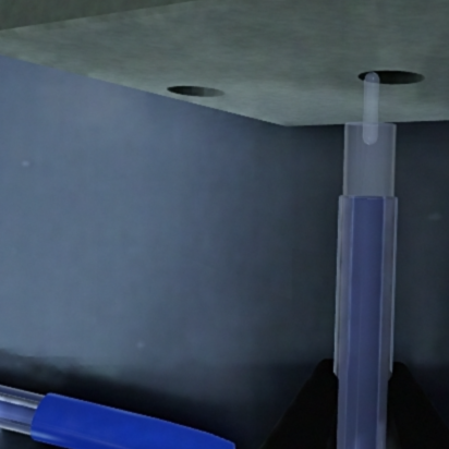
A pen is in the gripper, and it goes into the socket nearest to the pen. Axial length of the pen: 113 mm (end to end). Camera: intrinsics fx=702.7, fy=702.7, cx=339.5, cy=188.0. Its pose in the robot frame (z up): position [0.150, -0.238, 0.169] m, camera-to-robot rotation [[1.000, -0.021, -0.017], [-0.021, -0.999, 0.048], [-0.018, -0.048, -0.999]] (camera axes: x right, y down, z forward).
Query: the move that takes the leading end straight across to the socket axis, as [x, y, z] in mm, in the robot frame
[3.1, -0.2, -4.3]
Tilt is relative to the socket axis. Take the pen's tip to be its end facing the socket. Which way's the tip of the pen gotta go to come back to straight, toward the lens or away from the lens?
Away
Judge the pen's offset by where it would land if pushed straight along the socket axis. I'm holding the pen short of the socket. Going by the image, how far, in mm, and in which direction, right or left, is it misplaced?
2.9 mm, left
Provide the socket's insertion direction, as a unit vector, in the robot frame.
[0.06, 1.00, 0.00]
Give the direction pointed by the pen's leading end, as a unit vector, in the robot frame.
[0.05, 1.00, 0.06]
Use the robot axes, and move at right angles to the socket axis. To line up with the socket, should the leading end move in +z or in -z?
-z
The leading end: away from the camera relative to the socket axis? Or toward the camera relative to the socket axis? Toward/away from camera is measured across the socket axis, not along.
Toward
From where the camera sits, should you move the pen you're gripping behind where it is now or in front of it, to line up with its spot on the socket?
Behind
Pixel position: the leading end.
(372, 72)
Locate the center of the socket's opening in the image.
(391, 77)
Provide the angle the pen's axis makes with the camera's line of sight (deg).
81.1 deg
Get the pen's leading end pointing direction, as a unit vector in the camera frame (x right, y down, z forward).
[0.03, -1.00, -0.01]
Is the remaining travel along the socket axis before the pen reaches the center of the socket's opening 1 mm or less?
Yes
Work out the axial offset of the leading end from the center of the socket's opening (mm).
0.2 mm
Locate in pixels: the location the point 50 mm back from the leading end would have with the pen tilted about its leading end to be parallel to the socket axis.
(359, 413)
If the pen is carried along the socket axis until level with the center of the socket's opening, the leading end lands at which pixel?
(372, 70)
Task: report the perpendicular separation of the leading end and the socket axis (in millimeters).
5.3 mm
